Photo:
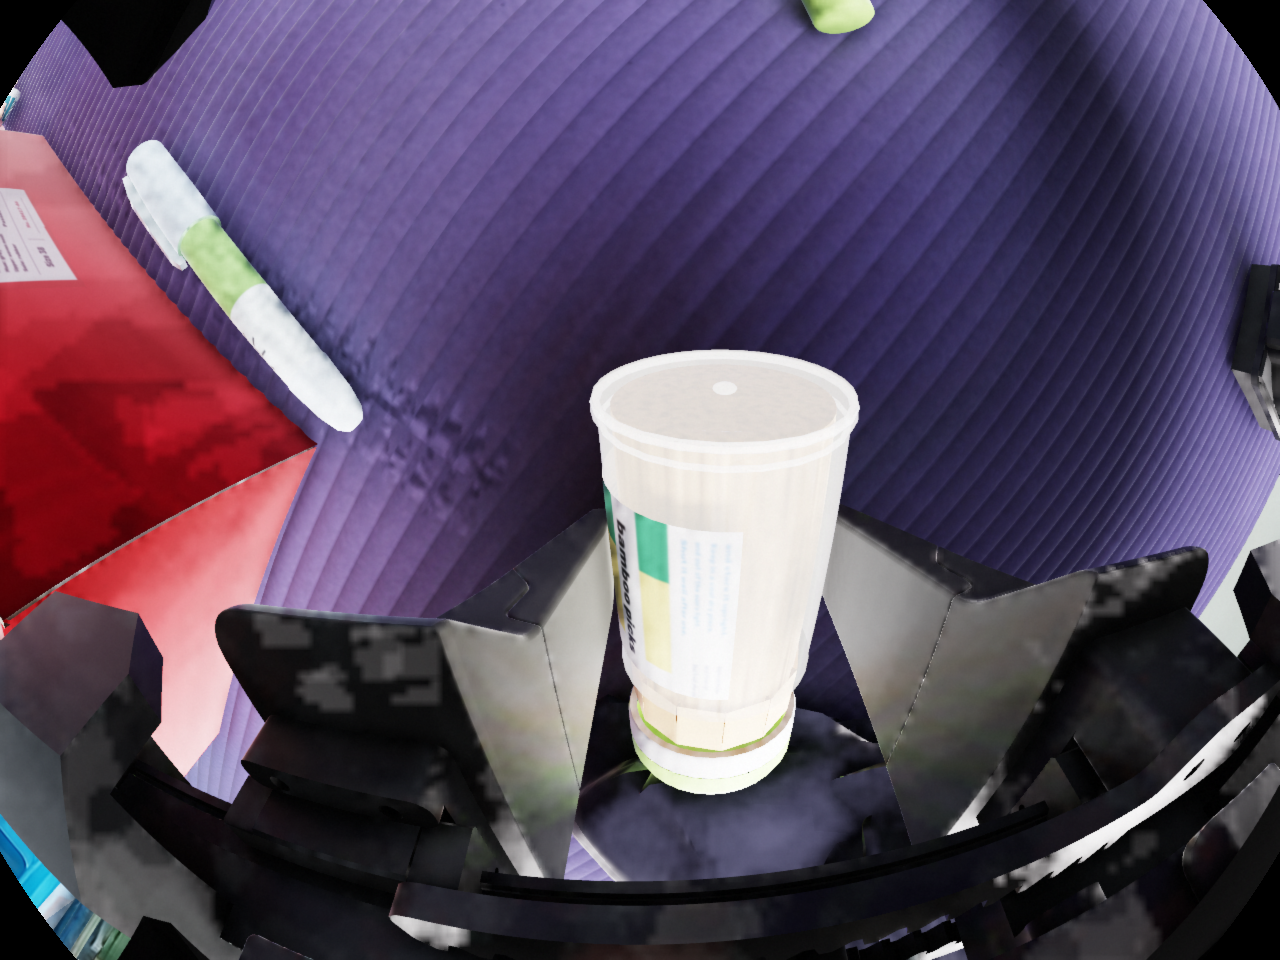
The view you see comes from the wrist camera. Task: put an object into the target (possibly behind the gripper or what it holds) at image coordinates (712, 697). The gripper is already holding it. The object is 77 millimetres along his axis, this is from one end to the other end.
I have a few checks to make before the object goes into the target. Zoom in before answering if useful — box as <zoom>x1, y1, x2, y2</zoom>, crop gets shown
<zoom>430, 260, 1040, 870</zoom>
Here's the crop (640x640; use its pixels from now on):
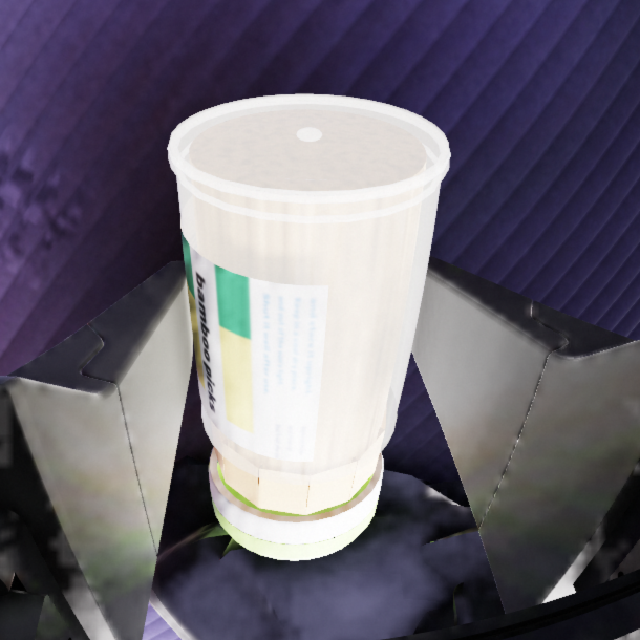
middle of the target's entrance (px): (296, 458)
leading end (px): (296, 445)
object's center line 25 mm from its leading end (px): (301, 372)
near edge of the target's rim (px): (294, 517)
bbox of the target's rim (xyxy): [217, 412, 374, 515]
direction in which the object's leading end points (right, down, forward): [0.06, 0.87, 0.50]
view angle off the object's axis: 37 deg
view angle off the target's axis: 47 deg
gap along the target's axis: 9.4 mm
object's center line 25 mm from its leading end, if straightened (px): (298, 357)
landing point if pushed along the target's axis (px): (296, 472)
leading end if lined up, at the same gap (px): (296, 431)

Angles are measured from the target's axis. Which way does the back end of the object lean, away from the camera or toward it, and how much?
Toward the camera, 12 degrees.

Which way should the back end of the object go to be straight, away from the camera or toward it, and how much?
Away from the camera, 12 degrees.

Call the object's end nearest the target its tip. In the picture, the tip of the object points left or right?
left

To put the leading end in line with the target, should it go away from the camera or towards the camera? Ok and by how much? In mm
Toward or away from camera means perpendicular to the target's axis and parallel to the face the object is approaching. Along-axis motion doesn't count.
5.3 mm away

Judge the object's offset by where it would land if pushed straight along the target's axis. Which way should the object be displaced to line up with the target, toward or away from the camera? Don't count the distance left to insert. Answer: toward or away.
away
